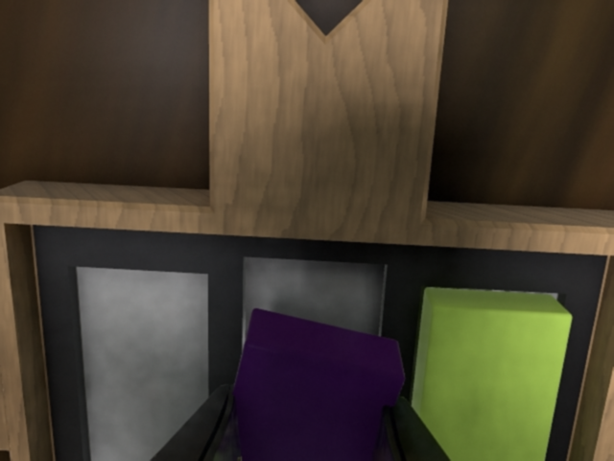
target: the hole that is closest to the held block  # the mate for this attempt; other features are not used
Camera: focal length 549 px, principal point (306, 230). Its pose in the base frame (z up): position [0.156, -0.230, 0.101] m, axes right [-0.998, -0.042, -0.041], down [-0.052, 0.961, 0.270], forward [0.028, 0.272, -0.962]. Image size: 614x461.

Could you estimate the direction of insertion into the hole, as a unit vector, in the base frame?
[0.00, 0.00, -1.00]
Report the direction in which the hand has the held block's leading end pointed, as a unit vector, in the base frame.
[0.01, -0.14, -0.99]
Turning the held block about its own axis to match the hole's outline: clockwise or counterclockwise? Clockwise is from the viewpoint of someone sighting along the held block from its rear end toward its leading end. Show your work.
Across its leading end, its midline runs from (238, 365) to (377, 395)
Matched to the hole, that would run from (237, 376) to (380, 384)
So it's rolled about 12° clockwise
So: counterclockwise
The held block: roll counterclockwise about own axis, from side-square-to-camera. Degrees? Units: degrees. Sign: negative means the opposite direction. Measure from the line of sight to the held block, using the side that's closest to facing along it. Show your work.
Across its leading end, its midline runs from (238, 365) to (377, 395)
Square to the camera, that would run from (237, 376) to (380, 384)
So it's rolled about 12° clockwise
So: -12
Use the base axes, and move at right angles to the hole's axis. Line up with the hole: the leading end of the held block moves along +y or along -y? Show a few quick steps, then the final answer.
Move right ≈ -0.2 mm, along [-1.00, 0.02, 0.00]
Move to the far side ≈ -4.6 mm, along [0.02, 1.00, 0.00]
y: -0.2 × 0.02 + -4.6 × 1.0 = -4.6 mm
So: -y
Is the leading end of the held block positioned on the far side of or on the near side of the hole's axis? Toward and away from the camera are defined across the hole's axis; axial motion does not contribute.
far side
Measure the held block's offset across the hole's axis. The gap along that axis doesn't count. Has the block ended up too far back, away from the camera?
Yes
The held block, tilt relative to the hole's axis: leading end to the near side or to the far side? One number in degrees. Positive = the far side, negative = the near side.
-8
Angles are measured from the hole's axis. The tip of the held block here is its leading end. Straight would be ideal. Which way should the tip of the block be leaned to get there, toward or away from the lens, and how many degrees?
Away from the lens, 8°
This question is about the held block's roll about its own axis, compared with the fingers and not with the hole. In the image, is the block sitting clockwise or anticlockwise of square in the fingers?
clockwise
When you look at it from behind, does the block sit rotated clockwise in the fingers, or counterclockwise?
clockwise
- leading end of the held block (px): (308, 380)
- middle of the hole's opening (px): (311, 326)
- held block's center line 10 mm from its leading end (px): (306, 418)
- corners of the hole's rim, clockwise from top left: (242, 256), (387, 264), (376, 392), (241, 384)
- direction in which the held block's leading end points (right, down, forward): [0.04, -0.41, 0.91]
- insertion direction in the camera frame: [0.04, -0.27, 0.96]
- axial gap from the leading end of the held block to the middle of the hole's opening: 13.9 mm
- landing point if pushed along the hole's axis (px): (311, 346)
